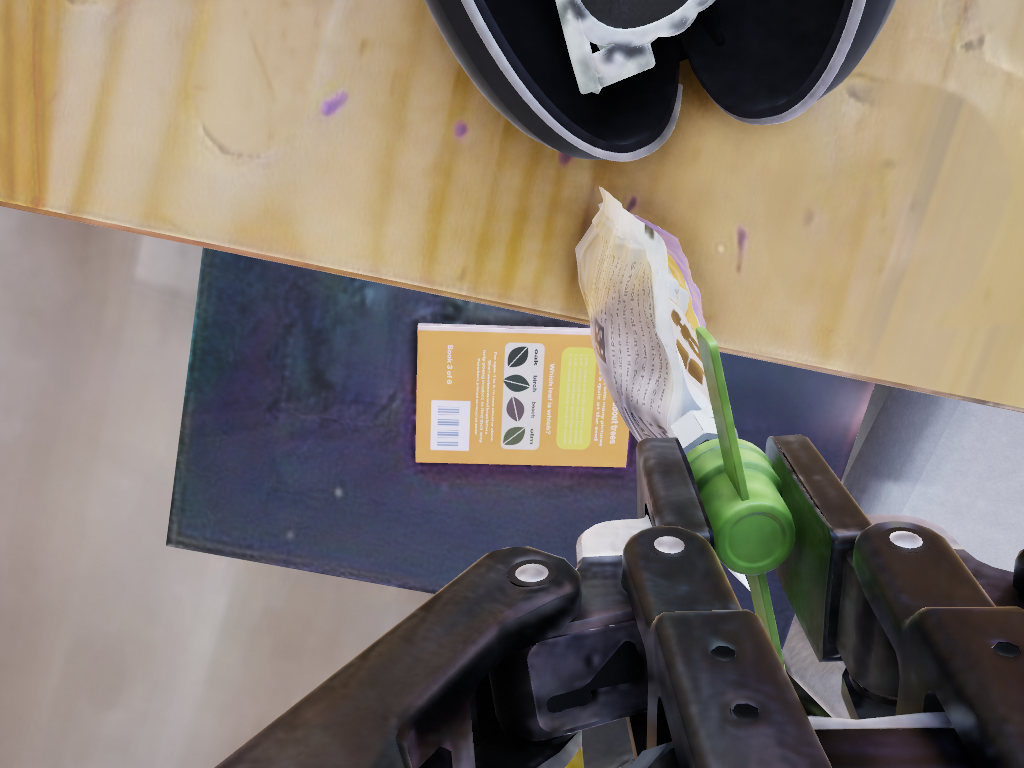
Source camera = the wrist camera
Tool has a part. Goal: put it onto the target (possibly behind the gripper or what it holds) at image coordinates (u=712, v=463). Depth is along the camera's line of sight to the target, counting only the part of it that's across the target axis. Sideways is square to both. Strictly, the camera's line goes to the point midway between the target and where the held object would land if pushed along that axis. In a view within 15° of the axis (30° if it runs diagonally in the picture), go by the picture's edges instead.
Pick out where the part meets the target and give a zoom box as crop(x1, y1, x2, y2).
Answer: crop(630, 410, 800, 580)
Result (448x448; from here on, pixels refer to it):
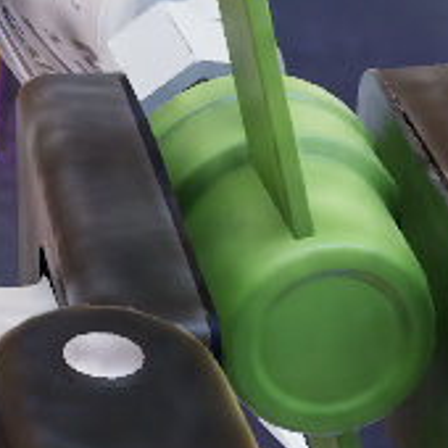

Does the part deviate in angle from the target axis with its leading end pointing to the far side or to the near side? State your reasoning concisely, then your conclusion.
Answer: If it were straight, the part would be seen about 27° from end-on
It's seen about 30° from end-on
Its rear end leans 30 - 27 = 3° to the far side, so its leading end points to the near side
So: Near side

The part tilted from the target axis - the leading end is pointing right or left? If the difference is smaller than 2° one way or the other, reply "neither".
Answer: neither

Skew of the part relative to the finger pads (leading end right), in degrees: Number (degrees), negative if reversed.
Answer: -5
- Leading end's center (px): [241, 196]
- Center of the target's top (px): [217, 142]
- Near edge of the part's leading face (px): [179, 89]
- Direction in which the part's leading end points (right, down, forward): [-0.07, -0.33, 0.94]
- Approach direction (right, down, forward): [-0.02, -0.30, 0.95]
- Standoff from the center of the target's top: 8.1 mm
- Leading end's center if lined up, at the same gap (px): [244, 189]
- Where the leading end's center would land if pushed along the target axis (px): [214, 149]
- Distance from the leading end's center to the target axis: 0.6 mm
